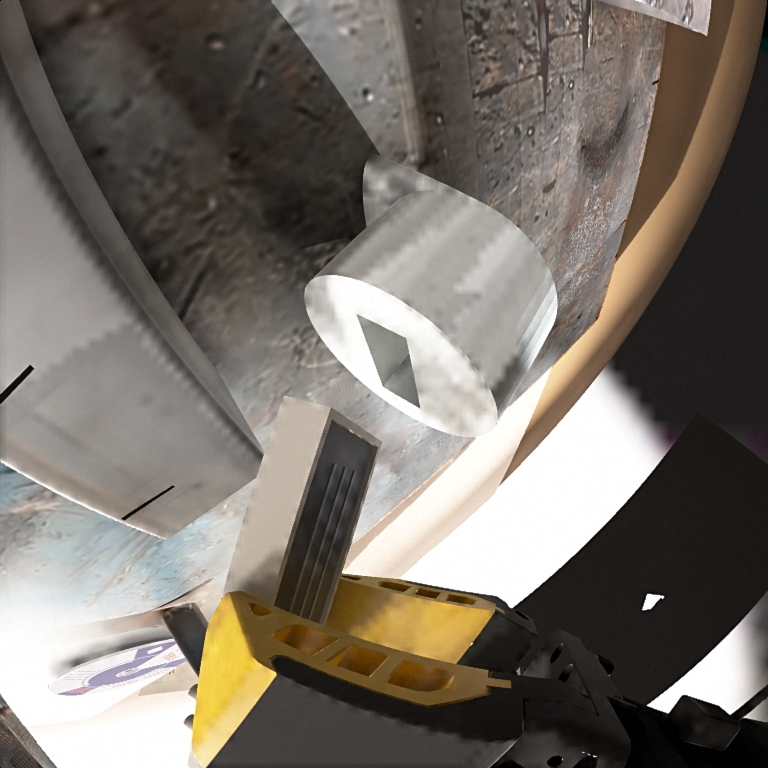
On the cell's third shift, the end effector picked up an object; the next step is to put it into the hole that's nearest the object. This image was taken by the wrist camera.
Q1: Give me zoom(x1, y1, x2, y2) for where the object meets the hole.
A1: zoom(50, 170, 490, 610)
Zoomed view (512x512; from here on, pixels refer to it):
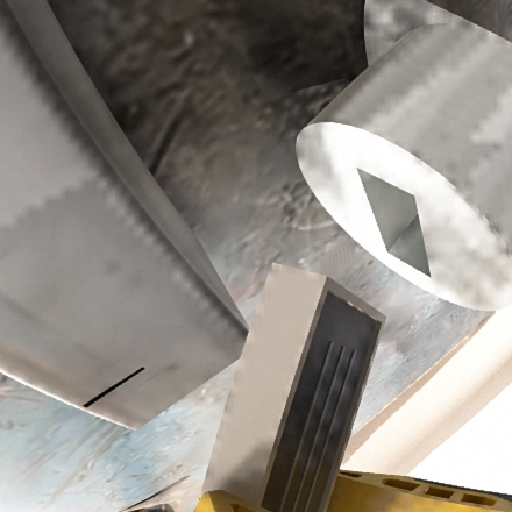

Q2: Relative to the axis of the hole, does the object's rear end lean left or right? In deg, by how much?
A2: Right, 20.0 degrees

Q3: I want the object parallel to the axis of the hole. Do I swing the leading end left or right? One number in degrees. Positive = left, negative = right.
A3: -20.0

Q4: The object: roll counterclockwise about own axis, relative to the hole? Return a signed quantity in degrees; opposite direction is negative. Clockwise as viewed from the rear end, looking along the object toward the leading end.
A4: 3.2

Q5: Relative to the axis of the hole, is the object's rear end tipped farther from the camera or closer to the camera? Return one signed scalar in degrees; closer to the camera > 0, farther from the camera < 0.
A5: -1.0
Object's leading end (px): [337, 293]
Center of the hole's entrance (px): [398, 229]
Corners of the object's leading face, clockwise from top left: [272, 262], [327, 275], [386, 316], [343, 305]
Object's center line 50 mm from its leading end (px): [278, 481]
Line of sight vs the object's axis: 82.6 degrees
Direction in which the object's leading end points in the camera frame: [0.29, -0.92, 0.26]
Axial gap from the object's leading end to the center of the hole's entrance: 0.0238 m
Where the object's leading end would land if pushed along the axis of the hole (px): [393, 222]
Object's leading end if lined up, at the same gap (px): [343, 299]
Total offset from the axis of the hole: 0.0025 m
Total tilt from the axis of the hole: 20.1 degrees
